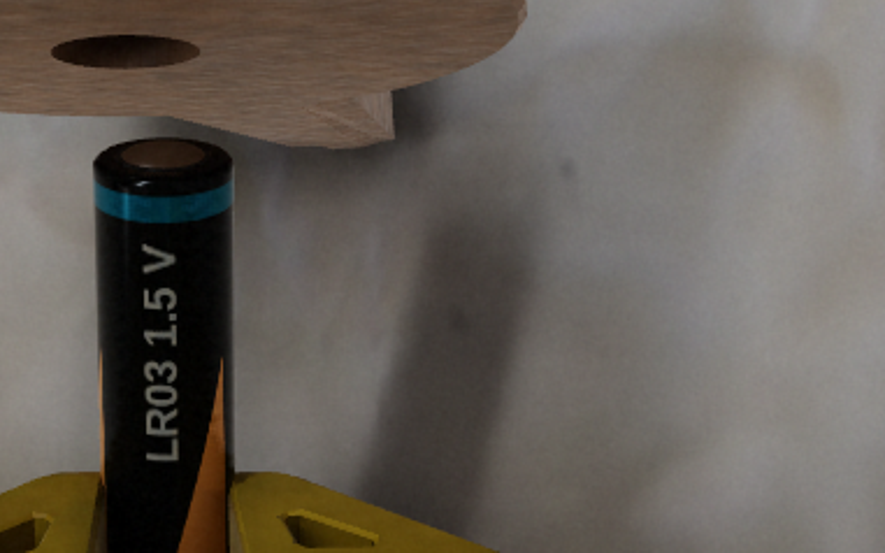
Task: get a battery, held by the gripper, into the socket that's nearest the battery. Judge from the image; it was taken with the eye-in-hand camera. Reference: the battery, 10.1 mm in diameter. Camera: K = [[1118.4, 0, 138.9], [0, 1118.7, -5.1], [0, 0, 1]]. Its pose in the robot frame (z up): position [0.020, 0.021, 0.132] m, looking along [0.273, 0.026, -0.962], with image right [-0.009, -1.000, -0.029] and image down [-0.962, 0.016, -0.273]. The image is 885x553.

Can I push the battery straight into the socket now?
No. Tilt the battery's back end 26 deg toward the viewer, pivoting on its leading end. Shift the battery 2.6 mm to the left and 1.0 mm toward the viewer. Then push it straight in.

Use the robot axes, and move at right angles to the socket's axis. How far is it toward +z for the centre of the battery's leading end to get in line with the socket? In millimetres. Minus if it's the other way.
+1.0

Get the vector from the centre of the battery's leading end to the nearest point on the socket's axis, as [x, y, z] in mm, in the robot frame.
[0.0, 2.6, 1.0]

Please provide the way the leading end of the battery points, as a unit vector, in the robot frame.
[0.90, 0.00, 0.43]

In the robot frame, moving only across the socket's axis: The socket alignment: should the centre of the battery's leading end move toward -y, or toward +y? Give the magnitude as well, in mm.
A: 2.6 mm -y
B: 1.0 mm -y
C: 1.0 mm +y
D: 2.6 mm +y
D

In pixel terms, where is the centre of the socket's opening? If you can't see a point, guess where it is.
[125, 53]

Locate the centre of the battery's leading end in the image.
[162, 150]

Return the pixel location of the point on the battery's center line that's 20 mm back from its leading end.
[166, 408]

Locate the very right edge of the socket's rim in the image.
[200, 52]

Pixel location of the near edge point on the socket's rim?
[124, 35]

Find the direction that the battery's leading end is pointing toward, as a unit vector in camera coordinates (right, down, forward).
[-0.02, -0.99, -0.17]

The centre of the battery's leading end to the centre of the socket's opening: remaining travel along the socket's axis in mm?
7.0 mm

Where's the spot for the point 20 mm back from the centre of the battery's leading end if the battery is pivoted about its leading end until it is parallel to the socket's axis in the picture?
[167, 450]

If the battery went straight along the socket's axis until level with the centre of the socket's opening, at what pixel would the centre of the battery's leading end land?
[161, 55]
